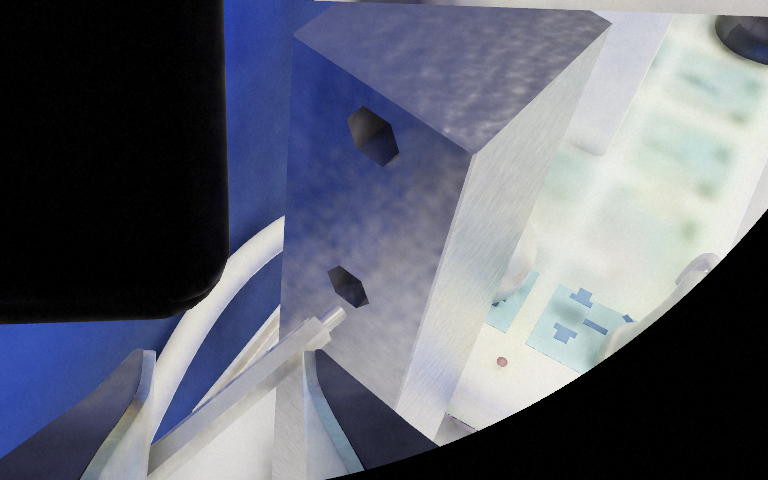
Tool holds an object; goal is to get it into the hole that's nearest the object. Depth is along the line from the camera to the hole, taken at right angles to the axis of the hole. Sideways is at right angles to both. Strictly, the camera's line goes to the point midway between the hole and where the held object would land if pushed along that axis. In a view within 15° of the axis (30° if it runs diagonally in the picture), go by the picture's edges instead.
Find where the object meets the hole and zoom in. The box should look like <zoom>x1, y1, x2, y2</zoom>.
<zoom>160, 180, 450, 470</zoom>
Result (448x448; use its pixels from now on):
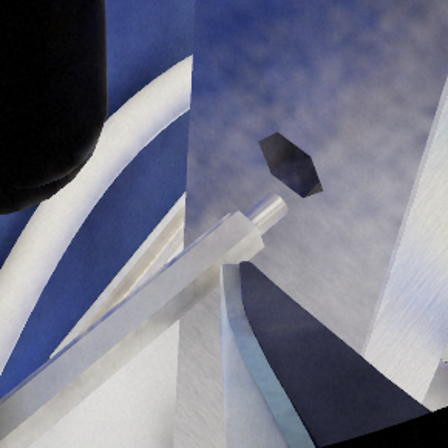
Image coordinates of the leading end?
(279, 202)
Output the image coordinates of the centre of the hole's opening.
(290, 165)
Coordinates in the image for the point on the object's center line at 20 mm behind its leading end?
(140, 317)
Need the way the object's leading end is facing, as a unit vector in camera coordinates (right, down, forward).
[0.67, -0.54, 0.51]
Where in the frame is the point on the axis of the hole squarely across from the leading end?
(260, 195)
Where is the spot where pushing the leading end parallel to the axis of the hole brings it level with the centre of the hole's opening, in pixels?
(310, 172)
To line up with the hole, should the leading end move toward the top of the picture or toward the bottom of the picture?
Up
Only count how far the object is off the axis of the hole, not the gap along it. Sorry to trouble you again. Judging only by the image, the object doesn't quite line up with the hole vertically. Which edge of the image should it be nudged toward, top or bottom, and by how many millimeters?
Top, 2.0 mm
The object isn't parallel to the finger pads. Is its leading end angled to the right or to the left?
Right
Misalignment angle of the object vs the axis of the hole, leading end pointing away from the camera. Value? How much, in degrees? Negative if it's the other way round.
-1
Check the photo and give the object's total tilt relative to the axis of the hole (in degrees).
4
